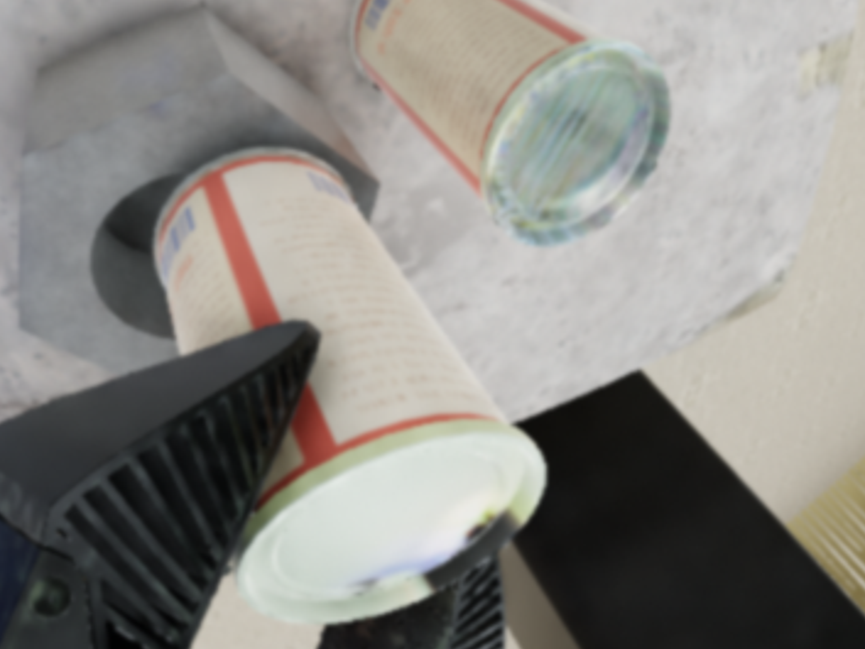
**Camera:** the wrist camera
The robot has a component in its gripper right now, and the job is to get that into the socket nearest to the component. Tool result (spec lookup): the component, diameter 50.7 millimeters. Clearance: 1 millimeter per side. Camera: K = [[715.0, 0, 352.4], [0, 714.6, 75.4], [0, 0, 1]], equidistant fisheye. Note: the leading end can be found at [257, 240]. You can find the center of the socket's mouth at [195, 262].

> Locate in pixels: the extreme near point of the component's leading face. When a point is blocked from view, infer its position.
[233, 151]

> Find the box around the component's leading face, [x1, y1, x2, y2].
[153, 146, 356, 320]

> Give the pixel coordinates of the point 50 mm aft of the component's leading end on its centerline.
[321, 382]

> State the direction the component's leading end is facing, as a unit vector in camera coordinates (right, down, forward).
[-0.34, -0.35, 0.87]

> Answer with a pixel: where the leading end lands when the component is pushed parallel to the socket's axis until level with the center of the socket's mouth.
[253, 230]

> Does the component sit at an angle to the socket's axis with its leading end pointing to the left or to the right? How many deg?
left, 1 degree

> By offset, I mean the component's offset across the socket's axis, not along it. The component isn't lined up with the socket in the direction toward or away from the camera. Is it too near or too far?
Too near

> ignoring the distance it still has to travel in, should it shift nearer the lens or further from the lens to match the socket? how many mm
further from the lens, 4.4 mm

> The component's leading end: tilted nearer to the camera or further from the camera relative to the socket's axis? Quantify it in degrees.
further, 1 degree
